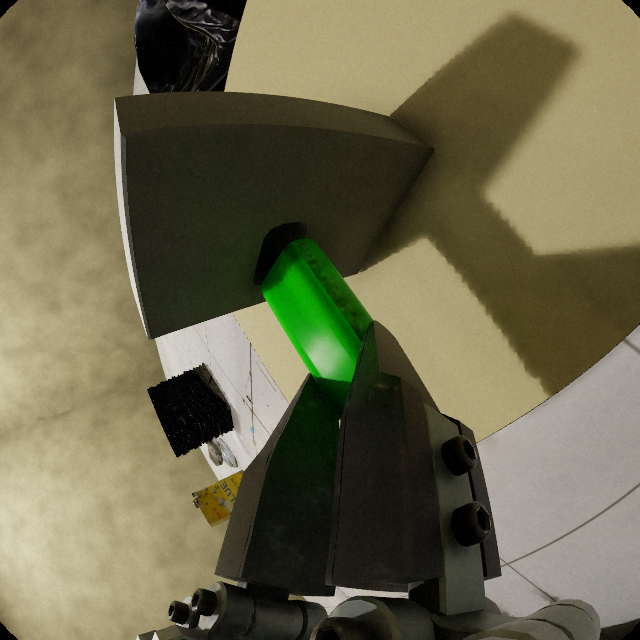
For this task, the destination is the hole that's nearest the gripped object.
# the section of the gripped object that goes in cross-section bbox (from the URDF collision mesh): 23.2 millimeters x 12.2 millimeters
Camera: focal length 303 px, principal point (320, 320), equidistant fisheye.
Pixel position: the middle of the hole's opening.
(279, 255)
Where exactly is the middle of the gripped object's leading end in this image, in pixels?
(286, 266)
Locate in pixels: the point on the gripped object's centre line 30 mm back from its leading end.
(343, 349)
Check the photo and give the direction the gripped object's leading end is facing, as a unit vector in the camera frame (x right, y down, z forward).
[-0.54, -0.80, 0.28]
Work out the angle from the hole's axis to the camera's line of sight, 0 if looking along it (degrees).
56°
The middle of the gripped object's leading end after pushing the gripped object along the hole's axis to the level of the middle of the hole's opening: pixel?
(281, 259)
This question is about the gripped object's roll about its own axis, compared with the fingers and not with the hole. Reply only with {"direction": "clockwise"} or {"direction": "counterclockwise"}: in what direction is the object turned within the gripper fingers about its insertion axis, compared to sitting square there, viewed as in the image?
{"direction": "counterclockwise"}
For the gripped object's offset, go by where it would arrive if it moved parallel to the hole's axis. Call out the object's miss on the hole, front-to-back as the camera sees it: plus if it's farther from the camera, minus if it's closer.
+2.2 mm
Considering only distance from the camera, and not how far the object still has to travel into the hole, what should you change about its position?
Move it closer to the camera
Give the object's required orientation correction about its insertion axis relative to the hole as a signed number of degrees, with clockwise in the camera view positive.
-13°
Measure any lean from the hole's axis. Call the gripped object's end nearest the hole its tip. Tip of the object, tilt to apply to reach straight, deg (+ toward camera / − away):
-3°
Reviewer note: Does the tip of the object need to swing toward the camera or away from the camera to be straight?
The tip needs to swing 3° away from the camera.
